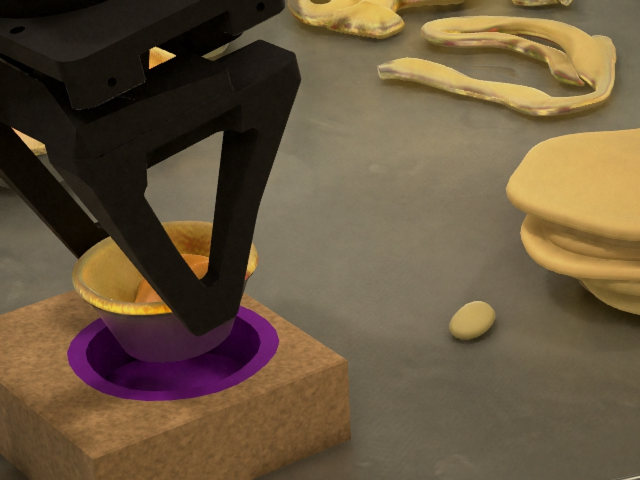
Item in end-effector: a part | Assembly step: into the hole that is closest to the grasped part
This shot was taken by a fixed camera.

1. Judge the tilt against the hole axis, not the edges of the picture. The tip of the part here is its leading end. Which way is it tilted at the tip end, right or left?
right
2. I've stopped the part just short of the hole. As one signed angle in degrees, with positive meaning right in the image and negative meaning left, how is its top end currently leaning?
-5°
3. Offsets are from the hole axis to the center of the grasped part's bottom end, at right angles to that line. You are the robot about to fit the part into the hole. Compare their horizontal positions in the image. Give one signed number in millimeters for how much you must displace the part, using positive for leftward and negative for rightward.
+1.4 mm
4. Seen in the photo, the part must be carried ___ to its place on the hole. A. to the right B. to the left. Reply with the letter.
B
